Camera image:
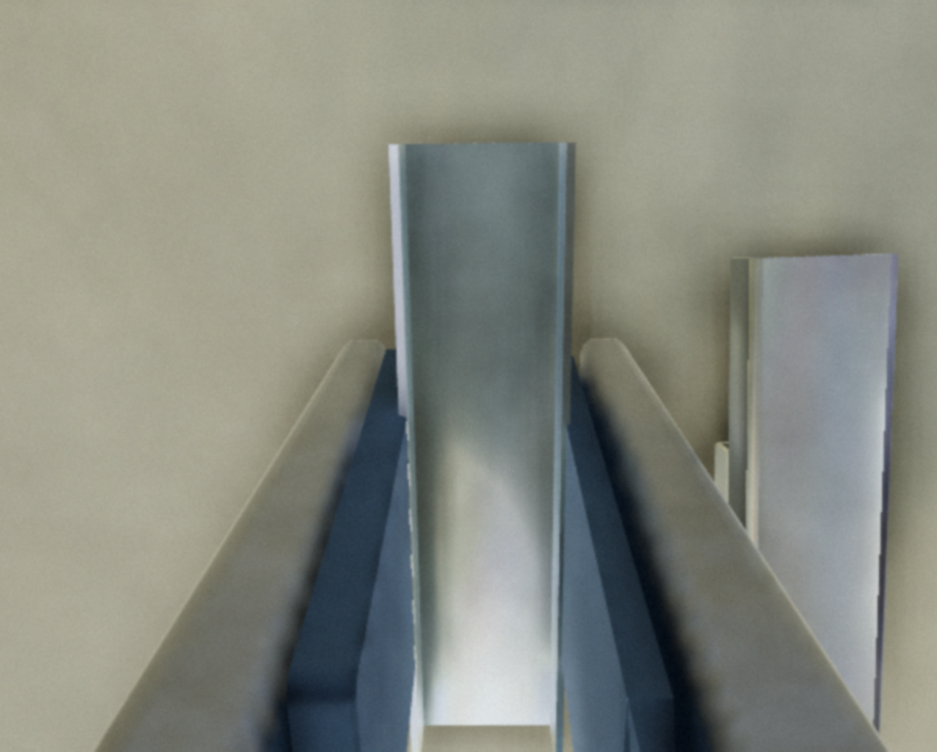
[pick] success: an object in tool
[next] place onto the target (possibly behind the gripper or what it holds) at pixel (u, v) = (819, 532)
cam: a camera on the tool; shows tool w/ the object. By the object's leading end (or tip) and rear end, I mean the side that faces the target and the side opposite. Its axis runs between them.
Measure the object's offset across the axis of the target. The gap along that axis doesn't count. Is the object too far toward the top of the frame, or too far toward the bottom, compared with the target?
Too far toward the top

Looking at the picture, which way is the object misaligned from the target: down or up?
Up

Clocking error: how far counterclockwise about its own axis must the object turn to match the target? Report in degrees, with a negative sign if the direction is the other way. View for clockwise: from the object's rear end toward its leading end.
1

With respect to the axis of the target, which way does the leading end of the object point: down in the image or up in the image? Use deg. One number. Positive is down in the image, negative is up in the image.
-8

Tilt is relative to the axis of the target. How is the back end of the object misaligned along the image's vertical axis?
Tilted down

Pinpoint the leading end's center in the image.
(484, 460)

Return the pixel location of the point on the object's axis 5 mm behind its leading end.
(484, 484)

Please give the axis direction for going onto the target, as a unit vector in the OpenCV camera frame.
[0.01, -0.14, 0.99]

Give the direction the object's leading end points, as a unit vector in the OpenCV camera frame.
[0.00, -0.27, 0.96]

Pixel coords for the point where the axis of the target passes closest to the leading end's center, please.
(839, 549)

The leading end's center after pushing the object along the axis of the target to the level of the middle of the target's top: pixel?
(484, 448)
